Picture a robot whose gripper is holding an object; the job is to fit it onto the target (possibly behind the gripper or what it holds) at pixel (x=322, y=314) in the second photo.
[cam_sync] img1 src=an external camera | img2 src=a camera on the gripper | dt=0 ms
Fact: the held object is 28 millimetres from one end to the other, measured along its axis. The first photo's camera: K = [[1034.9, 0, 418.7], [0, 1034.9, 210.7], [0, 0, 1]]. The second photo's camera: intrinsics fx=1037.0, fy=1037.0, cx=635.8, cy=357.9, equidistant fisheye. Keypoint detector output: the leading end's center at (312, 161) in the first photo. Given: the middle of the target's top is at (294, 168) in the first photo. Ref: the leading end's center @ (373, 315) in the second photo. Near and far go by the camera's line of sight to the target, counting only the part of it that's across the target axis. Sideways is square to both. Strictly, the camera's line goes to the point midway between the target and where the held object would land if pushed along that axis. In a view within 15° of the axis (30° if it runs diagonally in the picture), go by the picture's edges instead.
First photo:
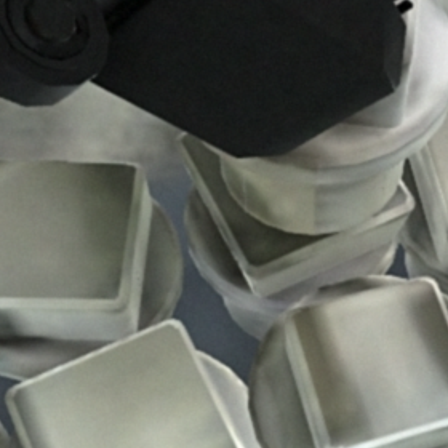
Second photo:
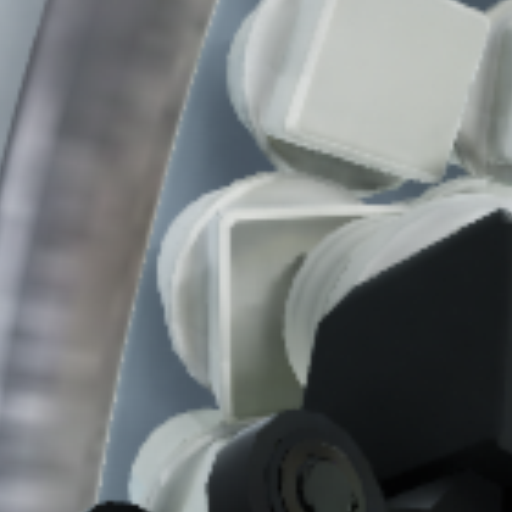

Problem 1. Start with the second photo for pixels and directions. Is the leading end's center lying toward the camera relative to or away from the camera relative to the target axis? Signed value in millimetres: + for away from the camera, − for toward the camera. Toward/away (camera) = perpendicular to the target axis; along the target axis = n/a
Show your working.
The second photo: leading end at (373, 315), target at (322, 314)
The first photo: leading end at (312, 161), target at (294, 168)
Let g be the gap along the axis, d the offset away from the second photo's camera, and s the offset downward in the second photo
s ≈ -2.0 mm
In the second photo it looks 4.4 mm out along the axis: 0.46 g + 0.89 d + 0.02 s = 4.4
In the first photo it looks 0.7 mm out along the axis: 0.56 g - 0.82 d + 0.02 s = 0.7
Solving: g = 4.9 mm, d = 2.5 mm
Final answer: 2.5
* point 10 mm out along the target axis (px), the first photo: (293, 114)
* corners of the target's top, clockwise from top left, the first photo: (169, 132), (334, 71), (421, 203), (248, 278)
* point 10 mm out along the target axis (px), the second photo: (367, 337)
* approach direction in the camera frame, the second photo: [-0.66, -0.24, 0.71]
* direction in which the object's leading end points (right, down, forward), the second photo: [-0.66, -0.24, 0.71]
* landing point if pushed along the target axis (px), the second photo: (350, 304)
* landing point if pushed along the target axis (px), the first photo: (311, 186)
